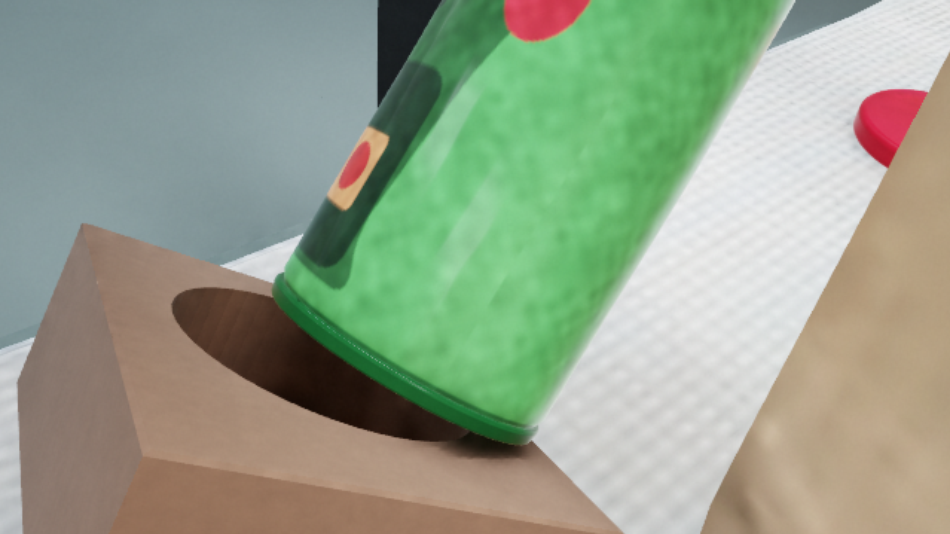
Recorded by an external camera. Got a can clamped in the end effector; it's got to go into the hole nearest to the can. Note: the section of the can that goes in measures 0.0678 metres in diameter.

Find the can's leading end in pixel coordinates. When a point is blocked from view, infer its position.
[404, 364]

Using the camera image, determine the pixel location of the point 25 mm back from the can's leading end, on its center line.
[463, 269]

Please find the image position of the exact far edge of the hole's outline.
[352, 326]

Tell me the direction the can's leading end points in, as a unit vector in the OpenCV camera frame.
[-0.53, 0.85, 0.03]

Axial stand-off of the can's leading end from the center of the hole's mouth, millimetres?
6 mm

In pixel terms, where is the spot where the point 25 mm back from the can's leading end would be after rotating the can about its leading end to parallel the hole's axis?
[452, 264]

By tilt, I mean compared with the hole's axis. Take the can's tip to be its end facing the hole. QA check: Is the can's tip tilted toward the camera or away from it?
The tip is tilted 5° toward the camera.

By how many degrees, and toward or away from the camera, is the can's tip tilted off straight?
5 degrees, toward the camera.

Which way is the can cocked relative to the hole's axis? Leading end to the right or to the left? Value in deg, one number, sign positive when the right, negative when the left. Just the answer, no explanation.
-6

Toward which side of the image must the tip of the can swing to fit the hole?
Right
